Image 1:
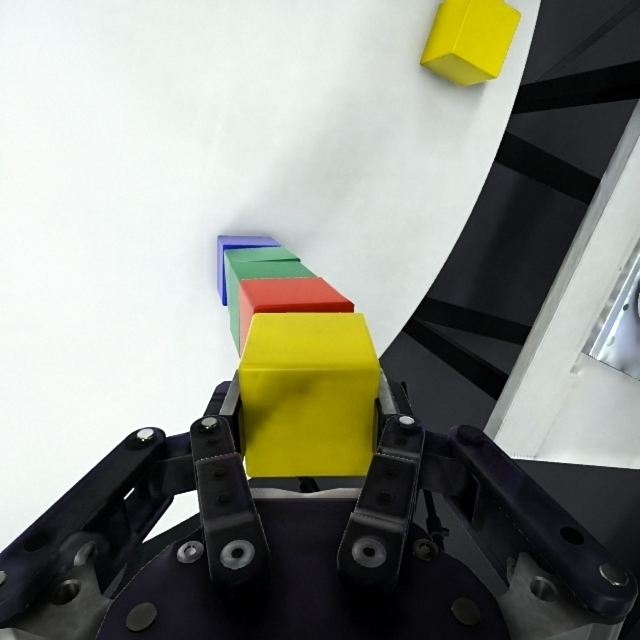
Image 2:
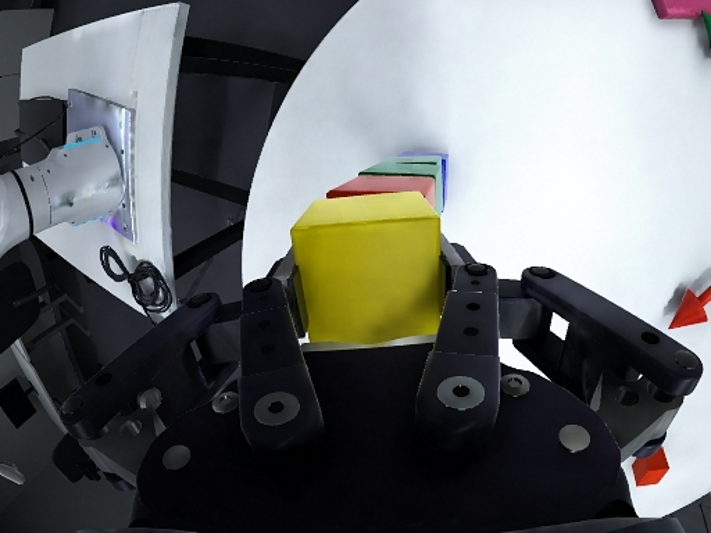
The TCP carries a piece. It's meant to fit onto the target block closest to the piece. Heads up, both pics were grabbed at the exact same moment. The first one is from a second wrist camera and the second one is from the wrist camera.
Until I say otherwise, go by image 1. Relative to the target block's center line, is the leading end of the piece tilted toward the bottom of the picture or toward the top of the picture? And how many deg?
up, 1 degree

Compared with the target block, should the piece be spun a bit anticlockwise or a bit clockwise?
clockwise

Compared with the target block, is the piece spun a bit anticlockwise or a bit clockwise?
anticlockwise
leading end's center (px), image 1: (309, 361)
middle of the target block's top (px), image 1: (305, 353)
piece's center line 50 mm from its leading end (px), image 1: (307, 424)
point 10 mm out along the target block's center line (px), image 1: (311, 361)
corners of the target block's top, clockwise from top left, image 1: (254, 308), (356, 303), (348, 391), (254, 402)
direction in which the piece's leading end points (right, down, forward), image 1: [-0.01, -0.37, 0.93]
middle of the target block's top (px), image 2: (374, 239)
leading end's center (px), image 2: (370, 245)
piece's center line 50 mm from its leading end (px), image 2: (372, 293)
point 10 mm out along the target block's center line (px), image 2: (368, 246)
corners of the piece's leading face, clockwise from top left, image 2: (311, 200), (420, 190), (424, 288), (325, 296)
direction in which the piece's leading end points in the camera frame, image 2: [0.03, -0.38, 0.92]
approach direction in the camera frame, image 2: [0.32, -0.41, 0.86]
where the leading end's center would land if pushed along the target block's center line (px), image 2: (375, 239)
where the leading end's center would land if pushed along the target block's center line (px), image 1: (304, 353)
